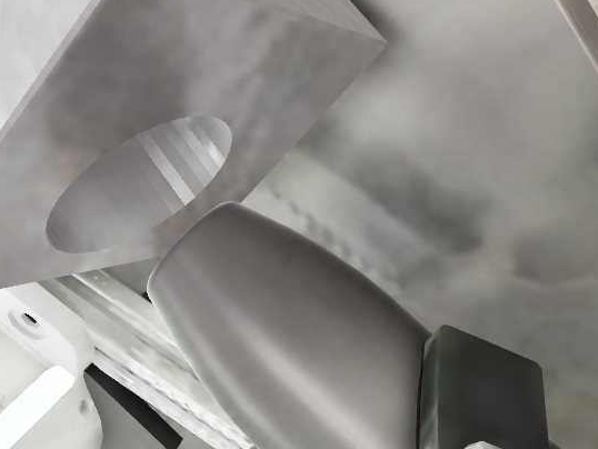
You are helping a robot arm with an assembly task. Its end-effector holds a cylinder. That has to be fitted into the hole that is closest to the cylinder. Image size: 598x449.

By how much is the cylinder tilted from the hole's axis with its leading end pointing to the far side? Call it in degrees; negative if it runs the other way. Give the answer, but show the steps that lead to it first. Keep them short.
If it were straight, the cylinder would be seen about 71° from end-on
It's seen about 79° from end-on
Its back end leans 79 - 71 = 8° to the far side, so its leading end points to the near side
Answer: -8
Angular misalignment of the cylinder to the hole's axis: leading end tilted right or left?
Left
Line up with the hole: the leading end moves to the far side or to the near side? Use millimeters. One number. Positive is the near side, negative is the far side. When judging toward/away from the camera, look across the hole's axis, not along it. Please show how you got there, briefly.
Leading end at (188, 243), hole at (145, 187)
Gap along the axis ≈ 14.4 mm
Pushed straight in, it lands at (150, 189)
Its miss has a component of 4.4 px to the far side
Scale that way ≈ 2.03 px/mm
Offset = 4.4 / 2.03 = 2.2 mm
Answer: 2.2
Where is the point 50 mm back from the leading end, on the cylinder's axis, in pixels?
(373, 412)
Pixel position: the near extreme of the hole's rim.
(115, 146)
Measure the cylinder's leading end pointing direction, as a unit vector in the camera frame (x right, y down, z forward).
[-0.75, -0.66, 0.08]
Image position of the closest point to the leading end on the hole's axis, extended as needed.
(183, 241)
